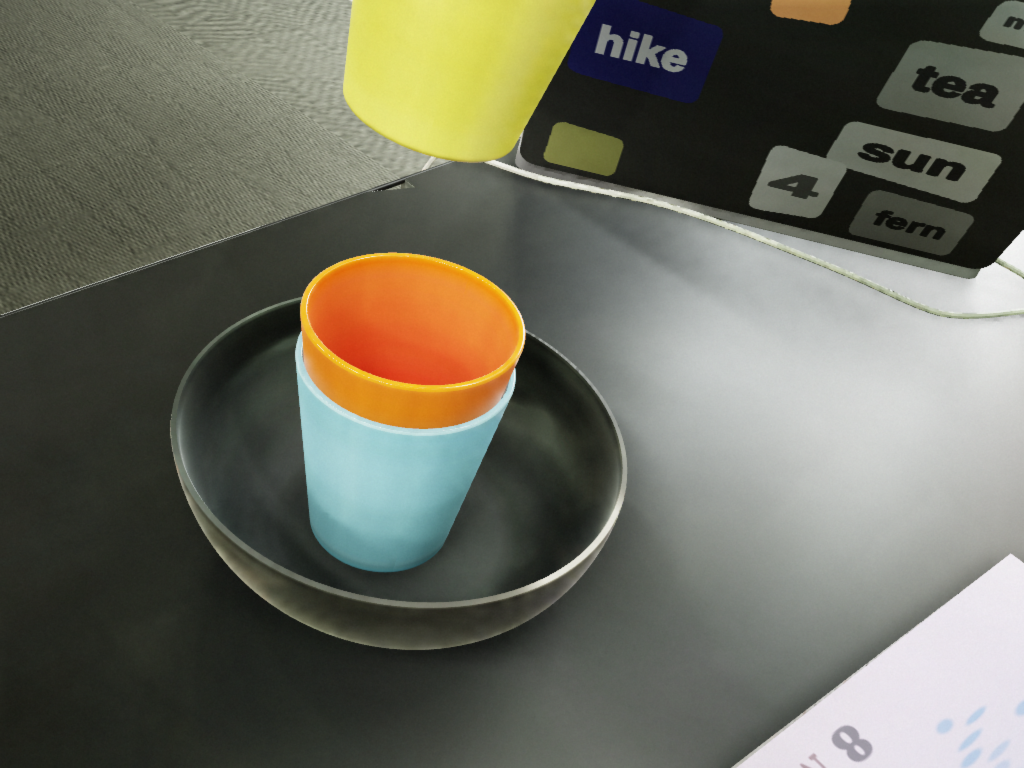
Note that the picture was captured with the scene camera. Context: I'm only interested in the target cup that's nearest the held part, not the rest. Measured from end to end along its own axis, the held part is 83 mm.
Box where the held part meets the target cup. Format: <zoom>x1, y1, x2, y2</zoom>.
<zoom>140, 0, 660, 520</zoom>
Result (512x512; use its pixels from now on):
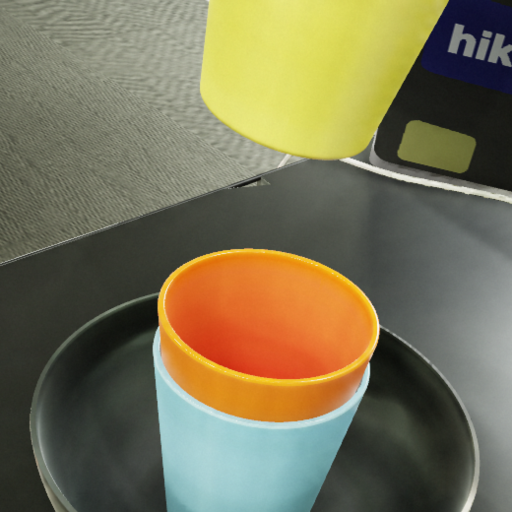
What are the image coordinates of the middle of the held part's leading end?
(284, 115)
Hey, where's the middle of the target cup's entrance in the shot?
(271, 311)
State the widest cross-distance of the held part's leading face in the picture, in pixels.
177 px
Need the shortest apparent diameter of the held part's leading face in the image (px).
72 px
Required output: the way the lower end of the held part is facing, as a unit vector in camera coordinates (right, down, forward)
[-0.33, 0.76, 0.57]
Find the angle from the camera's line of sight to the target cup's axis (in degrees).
54.2°
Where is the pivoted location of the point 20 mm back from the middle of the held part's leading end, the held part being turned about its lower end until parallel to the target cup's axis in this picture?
(294, 55)
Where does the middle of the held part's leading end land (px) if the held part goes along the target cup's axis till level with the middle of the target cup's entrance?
(254, 300)
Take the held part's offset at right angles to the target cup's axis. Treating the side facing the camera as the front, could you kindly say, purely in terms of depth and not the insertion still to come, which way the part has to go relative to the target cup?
Toward the front
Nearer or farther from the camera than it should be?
farther
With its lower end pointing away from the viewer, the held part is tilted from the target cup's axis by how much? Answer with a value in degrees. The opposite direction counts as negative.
-2.3
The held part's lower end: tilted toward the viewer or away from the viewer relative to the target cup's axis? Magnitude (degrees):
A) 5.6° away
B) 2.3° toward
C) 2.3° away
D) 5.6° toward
B
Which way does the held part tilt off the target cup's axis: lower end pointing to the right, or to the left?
Left
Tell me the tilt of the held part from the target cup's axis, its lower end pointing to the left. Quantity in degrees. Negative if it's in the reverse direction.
+7.9
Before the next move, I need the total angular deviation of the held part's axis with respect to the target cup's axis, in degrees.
8.2°
